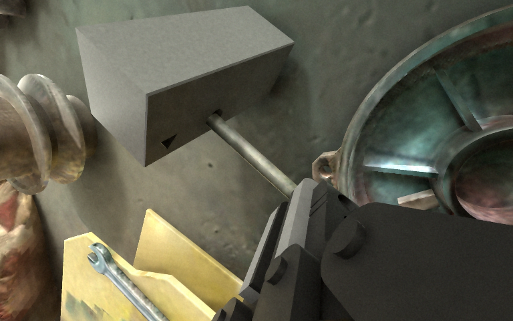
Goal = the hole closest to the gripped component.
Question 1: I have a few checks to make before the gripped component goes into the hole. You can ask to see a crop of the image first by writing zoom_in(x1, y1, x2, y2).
zoom_in(170, 80, 280, 190)
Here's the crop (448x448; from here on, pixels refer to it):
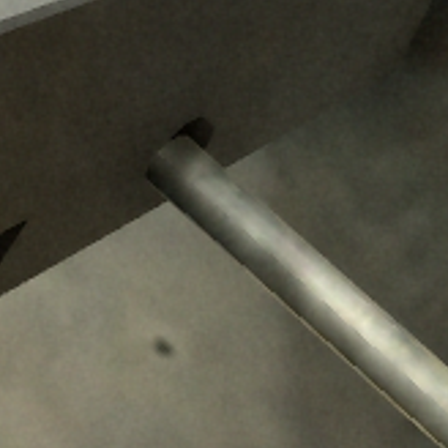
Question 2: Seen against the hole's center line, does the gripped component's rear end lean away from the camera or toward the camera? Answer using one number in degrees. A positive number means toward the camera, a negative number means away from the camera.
-1
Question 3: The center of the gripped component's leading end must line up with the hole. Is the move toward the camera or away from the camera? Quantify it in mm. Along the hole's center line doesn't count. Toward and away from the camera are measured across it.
4.6 mm away
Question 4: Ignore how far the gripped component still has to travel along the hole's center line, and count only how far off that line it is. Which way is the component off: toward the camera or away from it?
Toward the camera, 4.6 mm.
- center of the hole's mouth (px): (183, 150)
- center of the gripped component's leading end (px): (167, 159)
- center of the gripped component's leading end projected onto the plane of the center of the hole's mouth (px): (157, 150)
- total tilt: 1°
